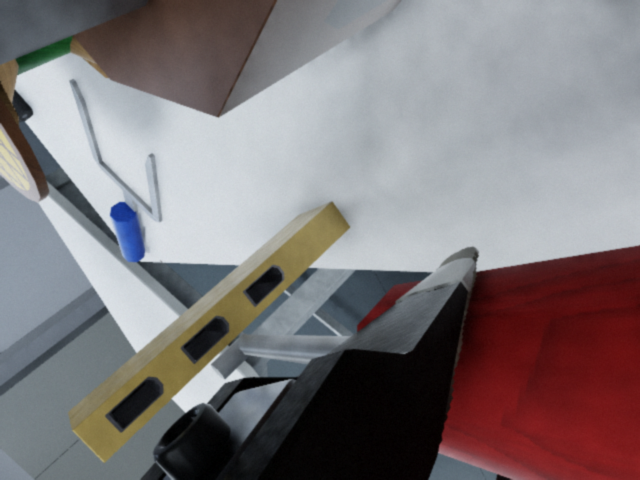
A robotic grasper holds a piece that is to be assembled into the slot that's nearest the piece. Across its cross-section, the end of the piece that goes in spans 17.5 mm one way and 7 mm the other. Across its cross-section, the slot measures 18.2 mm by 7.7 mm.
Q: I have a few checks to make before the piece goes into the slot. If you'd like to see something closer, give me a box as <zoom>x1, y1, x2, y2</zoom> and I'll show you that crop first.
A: <zoom>120, 230, 340, 450</zoom>
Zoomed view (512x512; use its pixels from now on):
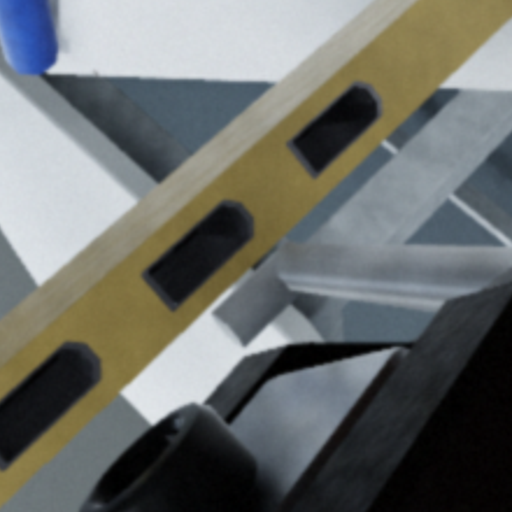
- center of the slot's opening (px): (203, 250)
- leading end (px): (263, 289)
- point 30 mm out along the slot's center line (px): (263, 258)
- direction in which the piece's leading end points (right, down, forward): [-0.43, 0.18, 0.88]
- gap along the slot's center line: 20.4 mm
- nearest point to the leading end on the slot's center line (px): (242, 255)
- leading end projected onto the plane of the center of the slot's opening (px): (222, 281)
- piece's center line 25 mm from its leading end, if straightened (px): (327, 302)
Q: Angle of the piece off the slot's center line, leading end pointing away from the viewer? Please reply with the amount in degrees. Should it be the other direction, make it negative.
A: 5.6
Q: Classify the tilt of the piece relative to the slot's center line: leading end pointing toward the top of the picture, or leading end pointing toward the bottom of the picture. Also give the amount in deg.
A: down, 0.6 deg
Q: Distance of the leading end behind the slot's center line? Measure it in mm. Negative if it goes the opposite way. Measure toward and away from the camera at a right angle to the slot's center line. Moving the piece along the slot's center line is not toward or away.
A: 4.5
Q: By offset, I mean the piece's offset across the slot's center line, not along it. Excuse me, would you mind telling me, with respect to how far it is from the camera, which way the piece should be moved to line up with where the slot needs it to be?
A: Nearer the camera
